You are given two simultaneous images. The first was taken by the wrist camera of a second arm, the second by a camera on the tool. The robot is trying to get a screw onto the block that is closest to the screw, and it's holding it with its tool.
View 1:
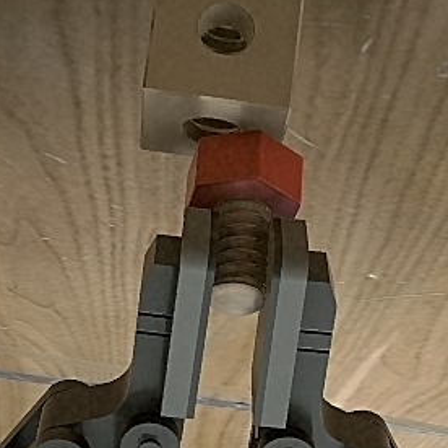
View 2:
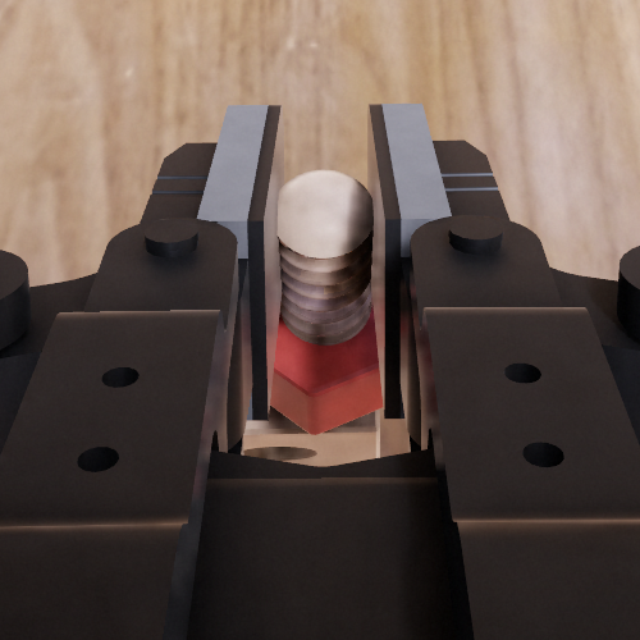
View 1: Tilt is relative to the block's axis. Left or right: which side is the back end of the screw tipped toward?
Right
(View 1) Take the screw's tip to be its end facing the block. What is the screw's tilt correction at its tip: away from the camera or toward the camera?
The tip needs 14° toward the camera.
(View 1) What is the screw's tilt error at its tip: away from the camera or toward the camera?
The tip is off by 14° away from the camera.
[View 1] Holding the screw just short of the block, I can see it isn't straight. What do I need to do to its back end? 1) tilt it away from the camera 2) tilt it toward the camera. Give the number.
1
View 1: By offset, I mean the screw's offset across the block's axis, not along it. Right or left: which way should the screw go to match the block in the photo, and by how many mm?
Left, 8 mm
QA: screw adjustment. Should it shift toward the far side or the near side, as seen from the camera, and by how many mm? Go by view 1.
Near side, 5 mm
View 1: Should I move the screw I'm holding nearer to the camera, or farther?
I should move it nearer.
